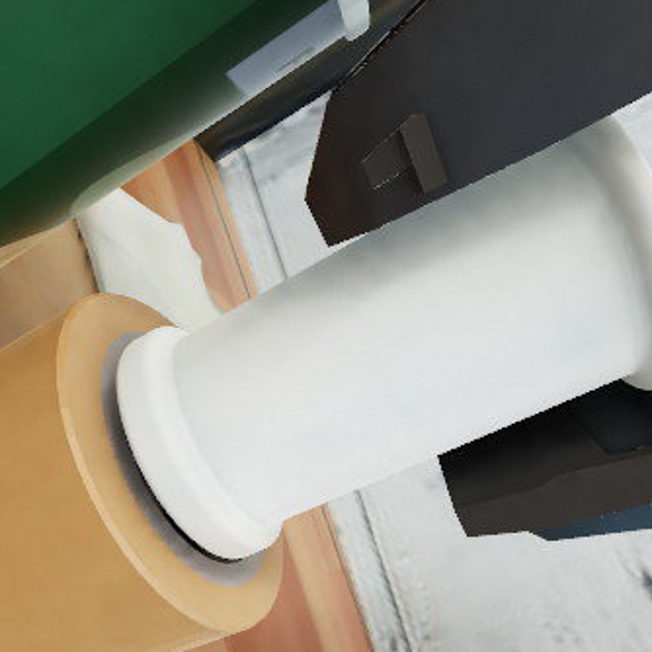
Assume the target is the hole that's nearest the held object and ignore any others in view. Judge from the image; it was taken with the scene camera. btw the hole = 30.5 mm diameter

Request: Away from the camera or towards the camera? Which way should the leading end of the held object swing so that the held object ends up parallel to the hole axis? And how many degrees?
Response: away, 2 deg

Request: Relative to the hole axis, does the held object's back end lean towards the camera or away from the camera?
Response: away

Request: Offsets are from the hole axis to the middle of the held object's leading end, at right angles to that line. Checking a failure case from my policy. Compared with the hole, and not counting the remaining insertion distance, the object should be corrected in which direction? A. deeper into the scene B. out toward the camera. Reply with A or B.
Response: A

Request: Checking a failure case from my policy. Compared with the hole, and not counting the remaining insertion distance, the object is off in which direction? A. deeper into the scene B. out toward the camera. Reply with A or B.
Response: B

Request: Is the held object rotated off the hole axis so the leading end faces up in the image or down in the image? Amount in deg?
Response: down, 1 deg

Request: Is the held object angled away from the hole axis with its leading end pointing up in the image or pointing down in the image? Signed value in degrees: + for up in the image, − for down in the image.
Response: -1
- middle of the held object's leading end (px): (193,450)
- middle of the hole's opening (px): (198,457)
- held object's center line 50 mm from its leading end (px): (600,252)
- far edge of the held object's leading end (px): (230,434)
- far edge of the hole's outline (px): (235,439)
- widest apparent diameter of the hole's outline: 229 px
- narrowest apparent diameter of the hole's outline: 102 px
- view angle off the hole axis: 64 deg
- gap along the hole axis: 2.4 mm
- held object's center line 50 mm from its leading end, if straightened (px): (608,256)
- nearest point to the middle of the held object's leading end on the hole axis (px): (213,450)
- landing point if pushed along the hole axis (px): (178,458)
